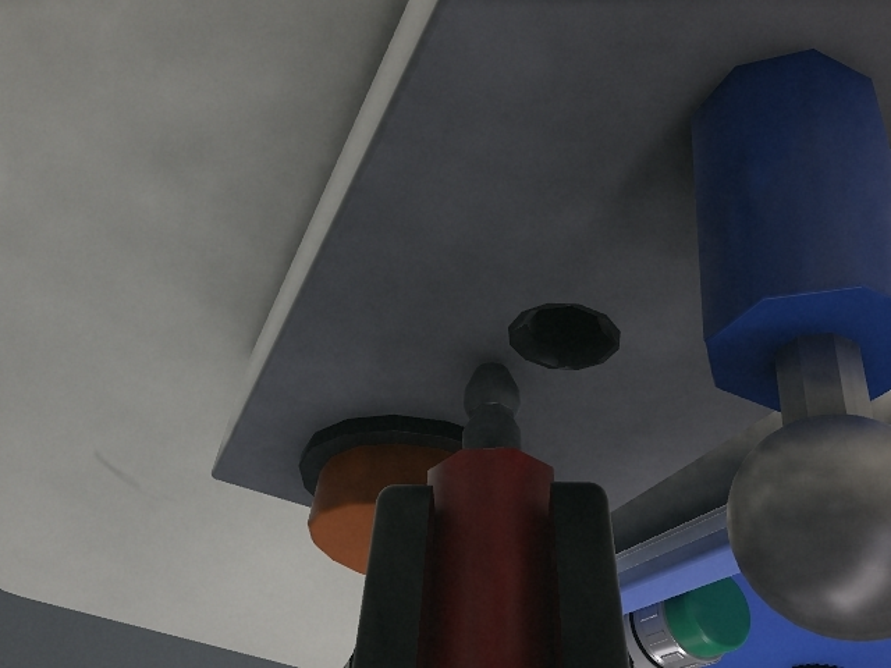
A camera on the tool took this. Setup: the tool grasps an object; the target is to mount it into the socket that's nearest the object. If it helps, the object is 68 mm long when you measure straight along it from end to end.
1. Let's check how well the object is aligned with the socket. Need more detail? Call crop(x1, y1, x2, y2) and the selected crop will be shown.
crop(300, 280, 660, 640)
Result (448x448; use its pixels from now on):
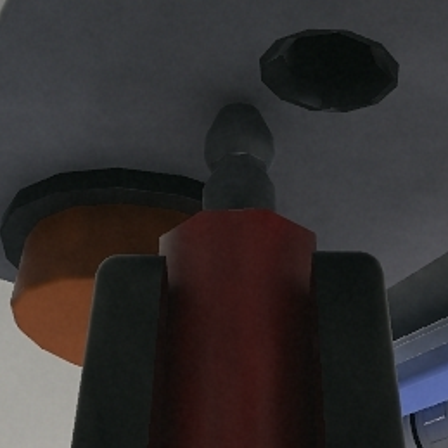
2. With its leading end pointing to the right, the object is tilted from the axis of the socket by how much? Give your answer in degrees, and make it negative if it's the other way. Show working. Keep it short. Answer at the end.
Leading end at (239, 114)
30 mm back along its center line: (239, 356)
If it were straight, that would be at (208, 363)
The difference has a component of 30.8 px to the right
At about 10.18 px/mm, that's 30.8 / 10.18 = 3.0 mm
Its rear end leans asin(3.0 / 30) = 6° that way, so its leading end points to the left
Answer: -6
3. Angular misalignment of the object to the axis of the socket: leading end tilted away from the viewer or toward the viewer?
away
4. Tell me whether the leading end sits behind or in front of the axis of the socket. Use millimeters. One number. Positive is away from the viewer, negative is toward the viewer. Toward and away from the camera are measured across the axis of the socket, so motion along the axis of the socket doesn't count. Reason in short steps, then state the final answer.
Leading end at (239, 114), socket at (328, 72)
Gap along the axis ≈ 1.1 mm
Pushed straight in, it lands at (240, 106)
Its miss has a component of 42.3 px away from the viewer
Scale that way ≈ 5.13 px/mm
Offset = 42.3 / 5.13 = 8.2 mm
Answer: 8.2
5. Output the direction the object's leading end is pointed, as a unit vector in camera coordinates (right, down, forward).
[0.04, -0.76, 0.65]
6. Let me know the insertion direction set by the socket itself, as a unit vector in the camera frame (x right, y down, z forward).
[0.13, -0.80, 0.59]
